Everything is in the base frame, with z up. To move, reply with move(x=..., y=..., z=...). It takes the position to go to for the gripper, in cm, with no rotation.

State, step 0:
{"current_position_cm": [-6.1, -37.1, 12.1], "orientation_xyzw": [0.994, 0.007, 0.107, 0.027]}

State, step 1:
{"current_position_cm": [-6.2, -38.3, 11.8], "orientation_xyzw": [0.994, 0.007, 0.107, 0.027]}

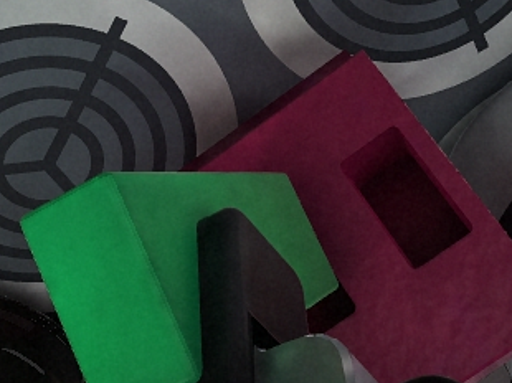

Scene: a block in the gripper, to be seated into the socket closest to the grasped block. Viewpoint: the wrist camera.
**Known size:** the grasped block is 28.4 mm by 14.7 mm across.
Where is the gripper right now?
[-6.2, -38.3, 11.8]
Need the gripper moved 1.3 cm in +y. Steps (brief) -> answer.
Now at [-6.2, -38.3, 11.8]
Move by [0.0, 1.3, 0.0]
x: -6.2 + 0.0 = -6.2
y: -38.3 + 1.3 = -37.0
z: 11.8 + 0.0 = 11.8
Answer: move(x=-6.2, y=-37.0, z=11.8)
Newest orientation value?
[0.994, 0.007, 0.107, 0.027]
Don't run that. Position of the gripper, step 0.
[-6.1, -37.1, 12.1]
